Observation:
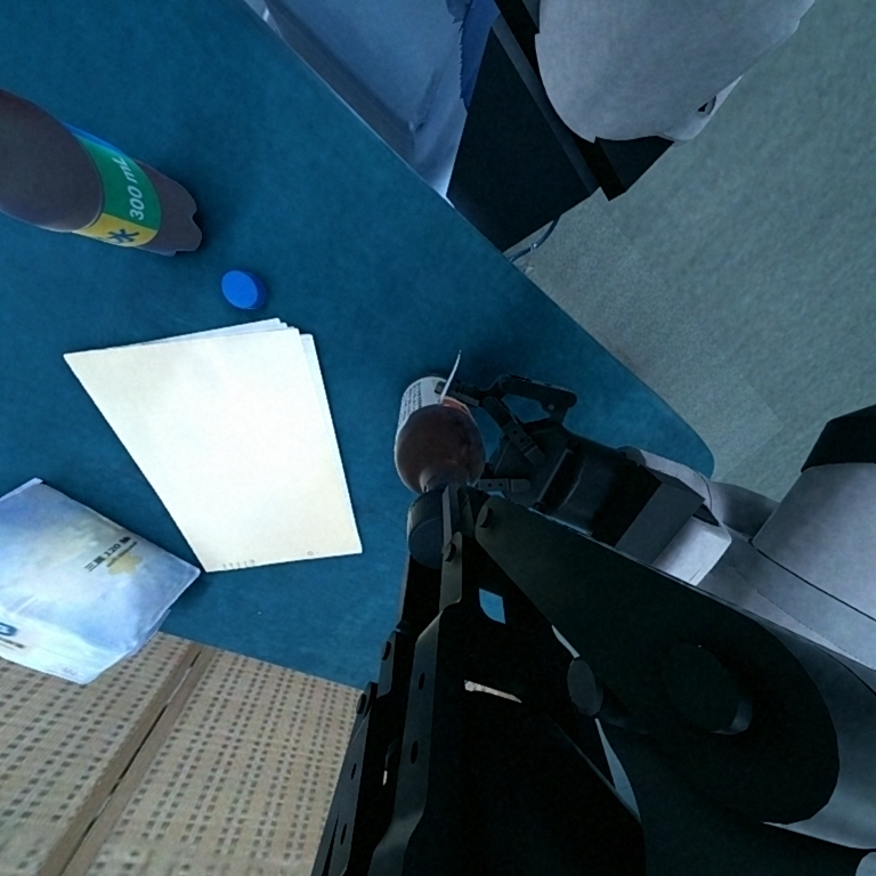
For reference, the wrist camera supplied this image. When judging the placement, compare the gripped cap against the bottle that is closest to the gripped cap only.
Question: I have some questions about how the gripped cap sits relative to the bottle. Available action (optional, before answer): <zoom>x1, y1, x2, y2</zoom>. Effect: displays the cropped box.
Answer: <zoom>350, 400, 510, 560</zoom>
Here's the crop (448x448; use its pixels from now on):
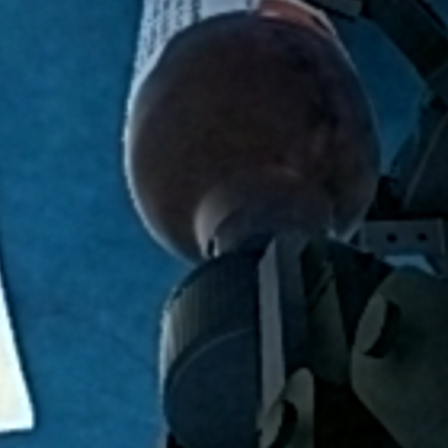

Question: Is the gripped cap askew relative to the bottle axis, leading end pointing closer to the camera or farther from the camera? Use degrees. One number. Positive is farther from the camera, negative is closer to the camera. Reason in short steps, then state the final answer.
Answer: Leading end at [252, 322]
10 mm back along its center line: [256, 363]
If it were straight, that would be at [257, 364]
The difference has a component of 0.9 px closer to the camera
At about 5.0 px/mm, that's 0.9 / 5.0 = 0.2 mm
Its back end leans asin(0.2 / 10) = 1° that way, so its leading end points farther from the camera
=> +1

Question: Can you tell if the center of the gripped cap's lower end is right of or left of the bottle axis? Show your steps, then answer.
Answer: Leading end at [252, 322], bottle at [274, 274]
Gap along the axis ≈ 22.7 mm
Pushed straight on, it lands at [243, 245]
Its miss has a component of 26.4 px left
Scale that way ≈ 5.14 px/mm
Offset = 26.4 / 5.14 = 5.1 mm
=> left

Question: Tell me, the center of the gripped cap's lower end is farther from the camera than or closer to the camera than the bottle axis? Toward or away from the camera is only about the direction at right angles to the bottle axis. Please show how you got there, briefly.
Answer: Leading end at [252, 322], bottle at [274, 274]
Gap along the axis ≈ 22.7 mm
Pushed straight on, it lands at [243, 245]
Its miss has a component of 33.4 px closer to the camera
Scale that way ≈ 4.27 px/mm
Offset = 33.4 / 4.27 = 7.8 mm
=> closer
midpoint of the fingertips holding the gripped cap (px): [276, 382]
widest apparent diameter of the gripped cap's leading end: 179 px
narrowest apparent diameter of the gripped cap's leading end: 144 px
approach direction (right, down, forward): [-0.07, -0.41, 0.91]
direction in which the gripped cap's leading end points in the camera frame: [-0.06, -0.39, 0.92]
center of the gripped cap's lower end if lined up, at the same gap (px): [288, 353]
